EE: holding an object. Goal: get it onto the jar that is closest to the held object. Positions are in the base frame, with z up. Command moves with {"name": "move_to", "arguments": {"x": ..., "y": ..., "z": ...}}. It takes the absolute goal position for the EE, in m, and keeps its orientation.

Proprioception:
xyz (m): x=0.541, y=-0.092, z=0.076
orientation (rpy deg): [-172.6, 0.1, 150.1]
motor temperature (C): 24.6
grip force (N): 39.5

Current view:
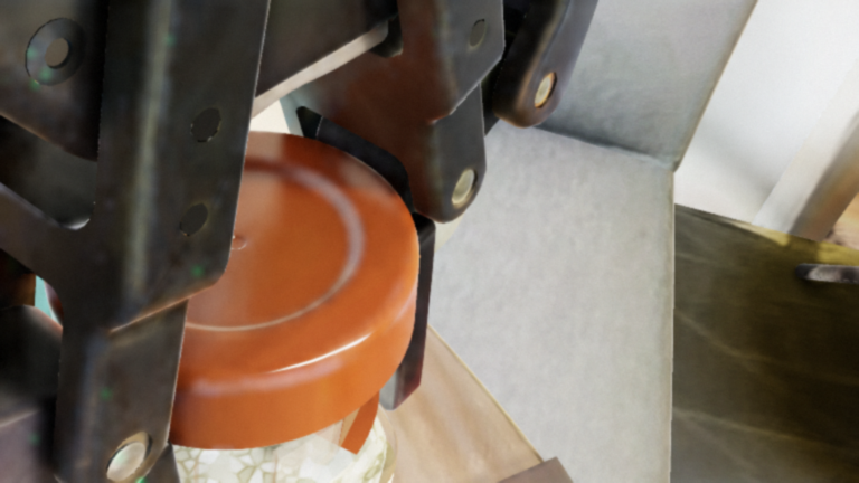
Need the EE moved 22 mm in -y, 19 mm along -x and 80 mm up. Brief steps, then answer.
Now at x=0.541, y=-0.092, z=0.076
Move by x=-0.019, y=-0.022, z=0.080
x: 0.541 - 0.019 = 0.522
y: -0.092 - 0.022 = -0.114
z: 0.076 + 0.080 = 0.156
So: {"name": "move_to", "arguments": {"x": 0.522, "y": -0.114, "z": 0.156}}

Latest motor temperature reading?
24.6 C
